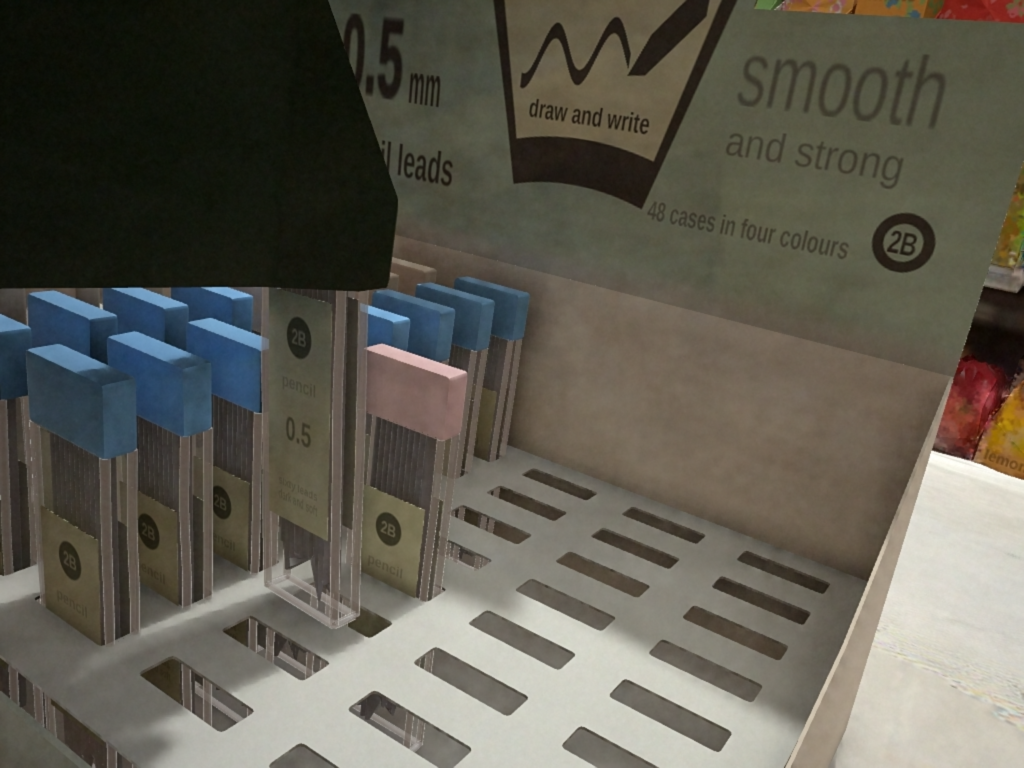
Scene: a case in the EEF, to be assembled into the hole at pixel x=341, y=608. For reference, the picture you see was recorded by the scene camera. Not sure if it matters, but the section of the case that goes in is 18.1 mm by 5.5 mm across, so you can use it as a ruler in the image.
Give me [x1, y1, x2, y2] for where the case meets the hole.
[50, 138, 680, 768]
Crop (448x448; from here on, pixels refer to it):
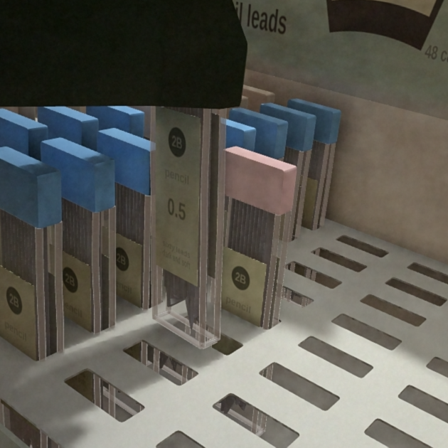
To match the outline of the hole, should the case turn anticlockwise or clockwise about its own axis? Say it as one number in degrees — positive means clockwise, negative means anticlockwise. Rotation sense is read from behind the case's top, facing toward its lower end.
-6
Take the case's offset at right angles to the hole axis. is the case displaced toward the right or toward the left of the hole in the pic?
toward the left
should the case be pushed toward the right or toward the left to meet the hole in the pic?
toward the right
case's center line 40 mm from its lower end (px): (187, 157)
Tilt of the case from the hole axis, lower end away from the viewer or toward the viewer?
toward
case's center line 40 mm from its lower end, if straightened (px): (196, 160)
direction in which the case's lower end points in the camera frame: [-0.08, 0.96, 0.28]
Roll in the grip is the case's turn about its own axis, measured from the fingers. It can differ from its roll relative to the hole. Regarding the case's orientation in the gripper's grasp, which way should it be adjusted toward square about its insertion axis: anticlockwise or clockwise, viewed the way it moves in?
Anticlockwise
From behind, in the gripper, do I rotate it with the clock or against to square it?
against
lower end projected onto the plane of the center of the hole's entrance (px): (184, 338)
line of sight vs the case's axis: 59 deg
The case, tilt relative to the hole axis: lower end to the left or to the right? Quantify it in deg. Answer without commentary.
right, 3 deg
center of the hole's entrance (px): (207, 334)
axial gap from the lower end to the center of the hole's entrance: 2.2 mm
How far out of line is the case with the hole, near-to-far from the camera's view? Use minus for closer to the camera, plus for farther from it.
-1.7 mm
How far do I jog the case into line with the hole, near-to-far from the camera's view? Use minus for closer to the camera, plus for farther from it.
+1.7 mm
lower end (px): (184, 330)
